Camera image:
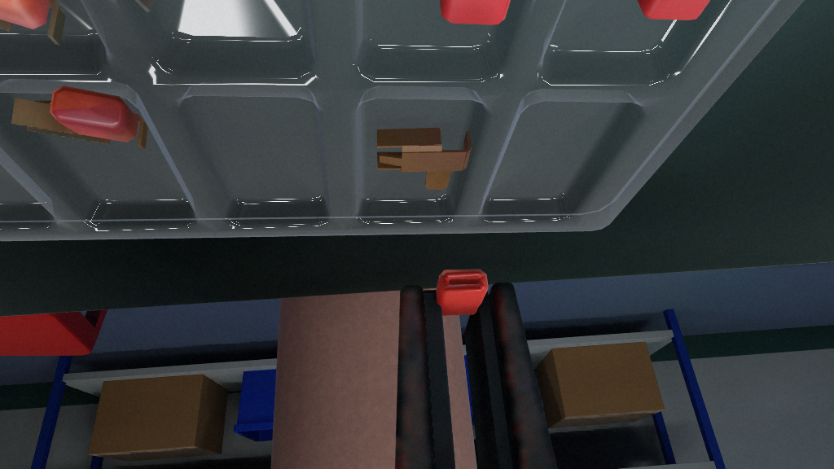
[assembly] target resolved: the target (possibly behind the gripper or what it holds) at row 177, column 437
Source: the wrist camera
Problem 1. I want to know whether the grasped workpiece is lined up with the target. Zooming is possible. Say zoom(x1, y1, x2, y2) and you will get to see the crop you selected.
zoom(330, 120, 540, 330)
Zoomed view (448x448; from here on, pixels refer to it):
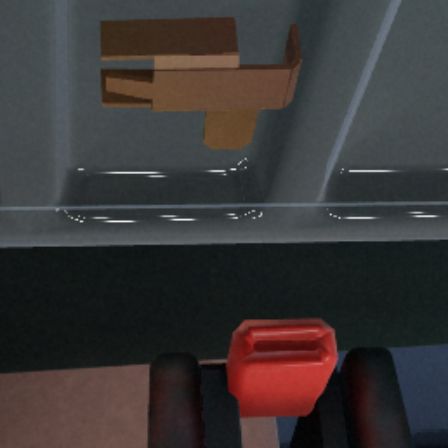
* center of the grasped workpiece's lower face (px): (274, 345)
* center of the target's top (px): (229, 124)
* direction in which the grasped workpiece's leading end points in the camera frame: [-0.05, -0.88, 0.47]
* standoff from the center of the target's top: 18.2 mm
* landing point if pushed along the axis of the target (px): (252, 161)
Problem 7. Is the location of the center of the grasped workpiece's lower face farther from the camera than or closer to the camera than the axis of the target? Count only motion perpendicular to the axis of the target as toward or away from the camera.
farther
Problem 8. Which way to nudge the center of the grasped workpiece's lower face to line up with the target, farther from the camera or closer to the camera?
closer
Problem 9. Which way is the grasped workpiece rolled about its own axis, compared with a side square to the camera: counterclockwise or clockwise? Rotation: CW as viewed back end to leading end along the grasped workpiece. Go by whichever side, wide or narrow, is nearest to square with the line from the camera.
clockwise
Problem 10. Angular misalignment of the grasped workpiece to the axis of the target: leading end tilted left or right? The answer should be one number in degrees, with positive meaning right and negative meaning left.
+1
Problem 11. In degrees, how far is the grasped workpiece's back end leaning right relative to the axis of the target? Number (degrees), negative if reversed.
-1
